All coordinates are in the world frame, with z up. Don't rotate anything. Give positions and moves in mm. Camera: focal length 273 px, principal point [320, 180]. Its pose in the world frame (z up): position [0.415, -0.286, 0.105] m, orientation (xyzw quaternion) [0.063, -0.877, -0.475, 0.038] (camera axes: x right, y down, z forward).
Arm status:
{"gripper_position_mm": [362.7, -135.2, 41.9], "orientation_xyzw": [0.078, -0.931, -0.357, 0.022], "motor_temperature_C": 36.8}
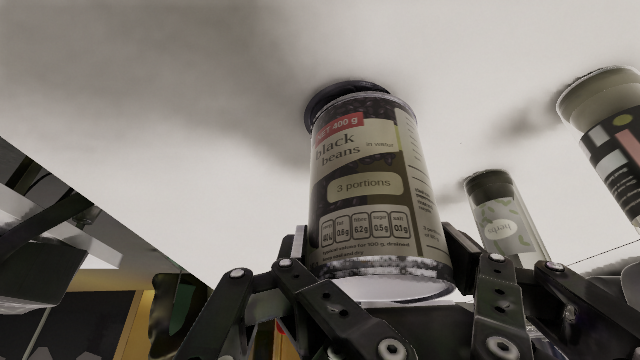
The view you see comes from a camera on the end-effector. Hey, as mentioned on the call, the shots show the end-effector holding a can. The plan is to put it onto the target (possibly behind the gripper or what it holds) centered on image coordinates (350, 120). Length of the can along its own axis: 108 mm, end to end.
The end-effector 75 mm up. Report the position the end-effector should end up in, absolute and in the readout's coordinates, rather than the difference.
[362.7, -135.2, 116.9]
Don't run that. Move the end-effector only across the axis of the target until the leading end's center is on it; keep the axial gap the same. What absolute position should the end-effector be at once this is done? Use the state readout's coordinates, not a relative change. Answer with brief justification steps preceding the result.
Now at [362.7, -135.2, 41.9]
Move by [8.9, -2.4, 0.0]
x: 362.7 + 8.9 = 371.6
y: -135.2 - 2.4 = -137.6
z: 41.9 + 0.0 = 41.9
=> [371.6, -137.6, 41.9]
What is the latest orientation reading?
[0.078, -0.931, -0.357, 0.022]
